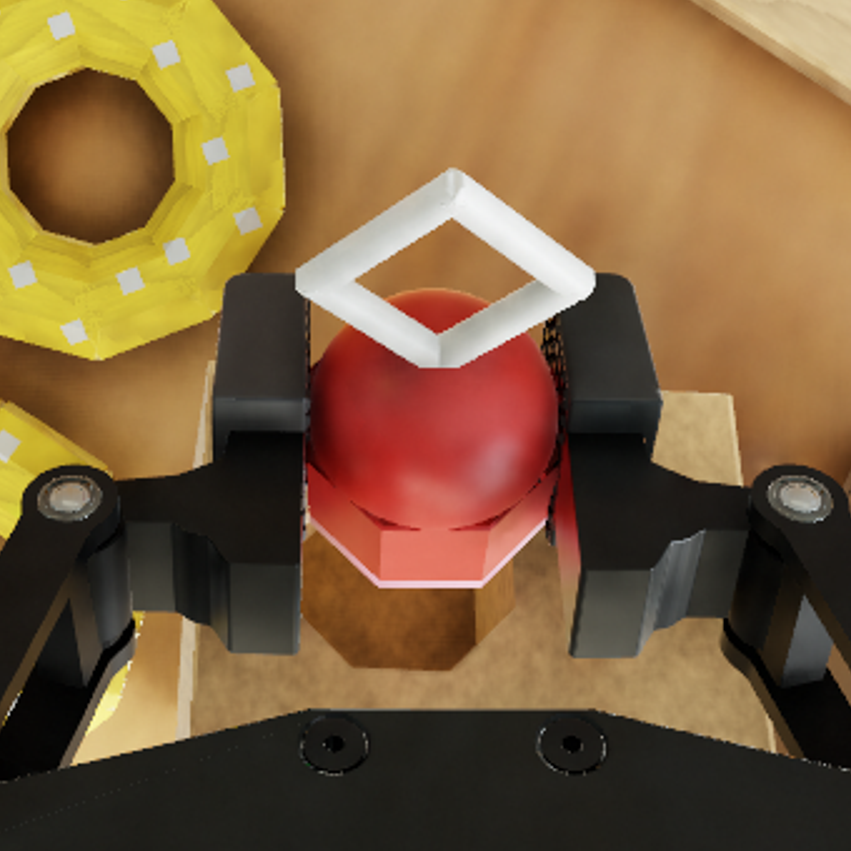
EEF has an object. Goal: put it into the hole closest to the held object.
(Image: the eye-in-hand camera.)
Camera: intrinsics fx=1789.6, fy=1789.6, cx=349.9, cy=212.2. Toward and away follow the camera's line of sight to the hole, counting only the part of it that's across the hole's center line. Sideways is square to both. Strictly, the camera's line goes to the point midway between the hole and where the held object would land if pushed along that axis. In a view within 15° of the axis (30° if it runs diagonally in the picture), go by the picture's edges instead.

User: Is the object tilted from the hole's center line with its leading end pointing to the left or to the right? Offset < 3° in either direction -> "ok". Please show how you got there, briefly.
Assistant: Leading end at (426, 478)
30 mm back along its center line: (441, 313)
If it were straight, that would be at (490, 325)
The difference has a component of 49.5 px to the left
At about 12.57 px/mm, that's 49.5 / 12.57 = 3.9 mm
Its tail end leans asin(3.9 / 30) = 7° that way, so its leading end points to the right
Answer: Right
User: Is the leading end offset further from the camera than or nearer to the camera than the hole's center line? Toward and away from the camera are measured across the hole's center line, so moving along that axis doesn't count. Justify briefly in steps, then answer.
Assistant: Leading end at (426, 478), hole at (399, 555)
Gap along the axis ≈ 13.6 mm
Pushed straight in, it lands at (403, 533)
Its miss has a component of 22.1 px further from the camera
Scale that way ≈ 9.3 px/mm
Offset = 22.1 / 9.3 = 2.4 mm
Answer: Further
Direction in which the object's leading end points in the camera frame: [0.00, 0.56, 0.83]
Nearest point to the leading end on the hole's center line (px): (422, 501)
